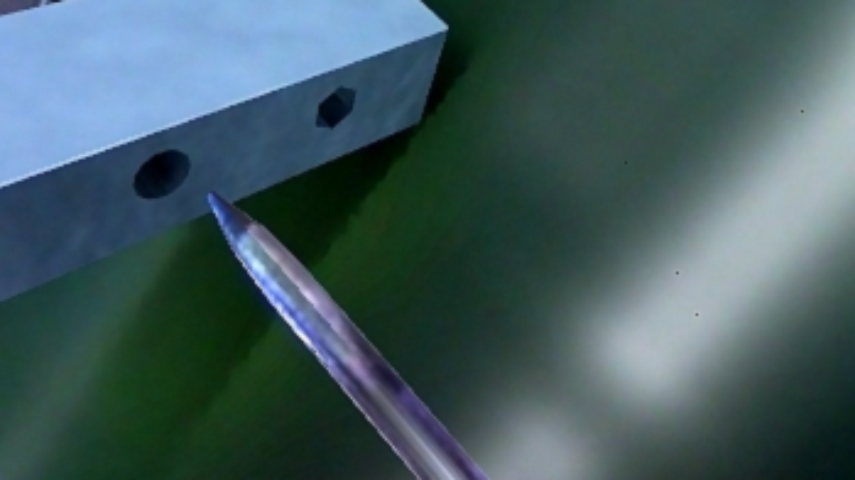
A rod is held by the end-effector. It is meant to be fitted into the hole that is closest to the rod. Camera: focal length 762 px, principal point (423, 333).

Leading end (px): (211, 195)
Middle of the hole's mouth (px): (162, 175)
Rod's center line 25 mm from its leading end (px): (289, 286)
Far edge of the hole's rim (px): (175, 190)
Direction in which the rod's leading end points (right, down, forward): [-0.64, -0.71, 0.29]
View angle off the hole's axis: 53°
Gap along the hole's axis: 11.4 mm
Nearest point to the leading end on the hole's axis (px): (195, 214)
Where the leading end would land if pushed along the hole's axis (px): (178, 156)
